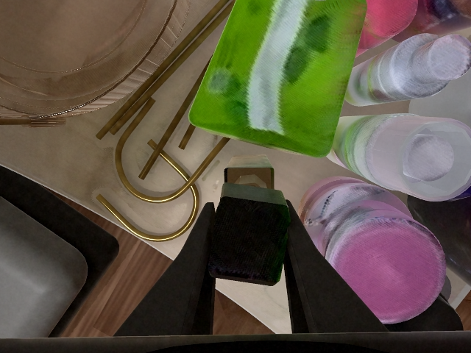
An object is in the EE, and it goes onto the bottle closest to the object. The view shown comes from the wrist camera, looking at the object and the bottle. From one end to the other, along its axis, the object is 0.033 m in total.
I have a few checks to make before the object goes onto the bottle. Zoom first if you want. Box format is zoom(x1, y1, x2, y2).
zoom(180, 160, 300, 280)
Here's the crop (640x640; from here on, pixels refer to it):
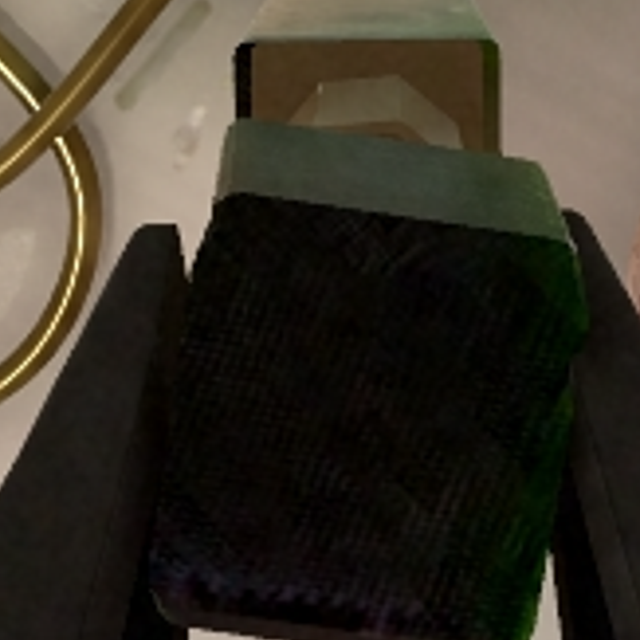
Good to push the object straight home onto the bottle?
Yes. It's lined up and straight, so guide it straight on.
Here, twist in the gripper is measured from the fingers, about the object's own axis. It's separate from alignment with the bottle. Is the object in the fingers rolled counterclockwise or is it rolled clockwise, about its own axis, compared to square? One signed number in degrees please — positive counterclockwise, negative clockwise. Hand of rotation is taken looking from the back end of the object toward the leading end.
-11
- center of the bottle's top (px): (366, 226)
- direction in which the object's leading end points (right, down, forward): [0.03, -0.15, 0.99]
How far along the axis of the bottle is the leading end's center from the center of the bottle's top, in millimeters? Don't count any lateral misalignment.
Unclear from nearly end-on: probably 17 to 37 mm. A look from the side would help.
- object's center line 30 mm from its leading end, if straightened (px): (356, 437)
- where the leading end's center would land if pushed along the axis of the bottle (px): (364, 224)
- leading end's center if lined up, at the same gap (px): (363, 319)
